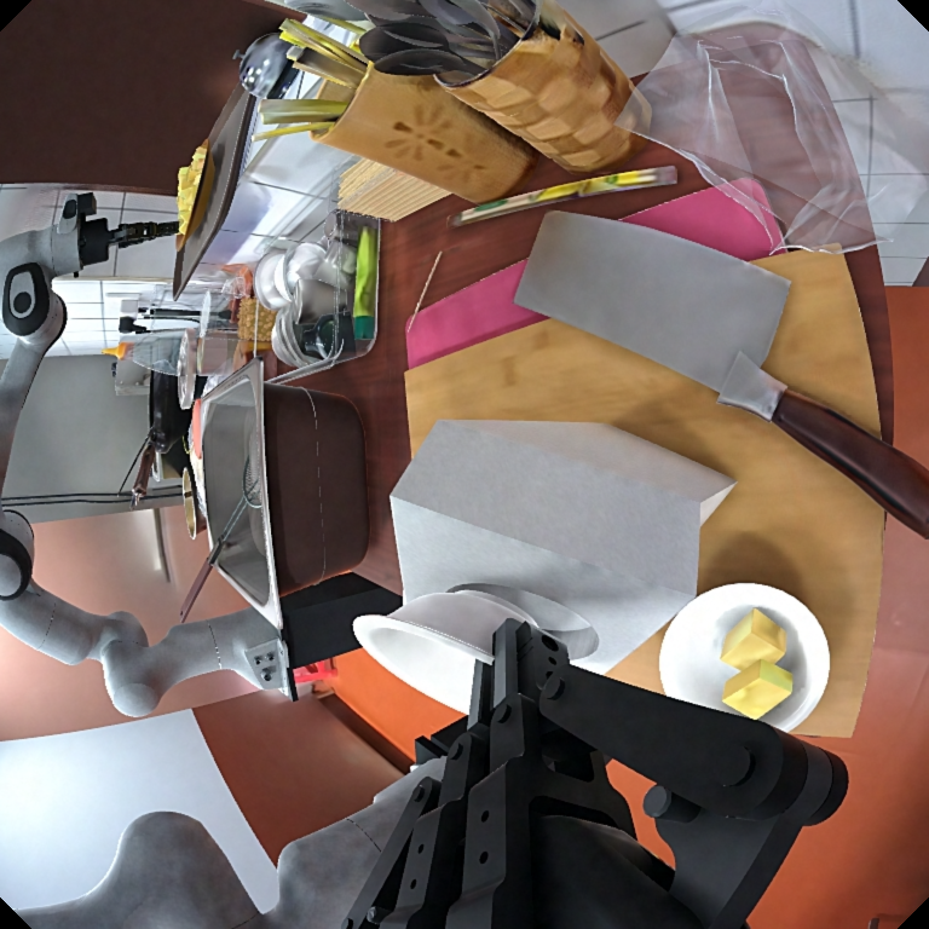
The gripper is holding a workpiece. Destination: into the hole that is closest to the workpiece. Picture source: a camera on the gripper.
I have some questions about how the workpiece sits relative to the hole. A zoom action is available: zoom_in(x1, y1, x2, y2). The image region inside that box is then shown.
zoom_in(280, 440, 620, 780)
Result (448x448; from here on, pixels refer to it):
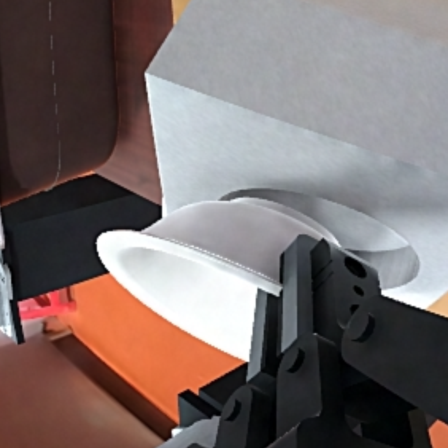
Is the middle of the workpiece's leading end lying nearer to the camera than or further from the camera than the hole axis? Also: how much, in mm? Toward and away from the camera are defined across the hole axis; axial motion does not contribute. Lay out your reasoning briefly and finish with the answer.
Leading end at x=282, y=234, hole at x=314, y=246
Gap along the axis ≈ 3.1 mm
Pushed straight in, it lands at x=285, y=226
Its miss has a component of 9.8 px nearer to the camera
Scale that way ≈ 1.16 px/mm
Offset = 9.8 / 1.16 = 8.4 mm
=> Nearer, 8.4 mm
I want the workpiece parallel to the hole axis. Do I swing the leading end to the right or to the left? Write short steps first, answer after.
Leading end at x=282, y=234
30 mm back along its center line: x=242, y=315
If it were straight, that would be at x=248, y=318
The difference has a component of 7.1 px to the left
At about 3.35 px/mm, that's 7.1 / 3.35 = 2.1 mm
Its back end leans asin(2.1 / 30) = 4° that way, so its leading end points to the right
=> Left
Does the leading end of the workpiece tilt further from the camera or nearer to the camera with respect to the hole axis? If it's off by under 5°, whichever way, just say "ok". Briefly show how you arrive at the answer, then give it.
Leading end at x=282, y=234
30 mm back along its center line: x=242, y=315
If it were straight, that would be at x=248, y=318
The difference has a component of 0.5 px nearer to the camera
At about 0.76 px/mm, that's 0.5 / 0.76 = 0.7 mm
Its back end leans asin(0.7 / 30) = 1° that way, so its leading end points further from the camera
=> ok
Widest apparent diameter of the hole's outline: 213 px
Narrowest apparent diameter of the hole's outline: 82 px
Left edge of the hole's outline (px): x=214, y=210
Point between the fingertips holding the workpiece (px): x=313, y=287
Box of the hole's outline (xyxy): [214, 188, 420, 290]
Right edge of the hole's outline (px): x=414, y=278
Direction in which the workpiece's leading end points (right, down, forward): [0.42, -0.65, 0.63]
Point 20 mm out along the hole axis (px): x=295, y=300
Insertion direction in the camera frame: [0.36, -0.69, 0.63]
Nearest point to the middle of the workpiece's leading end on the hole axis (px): x=311, y=254
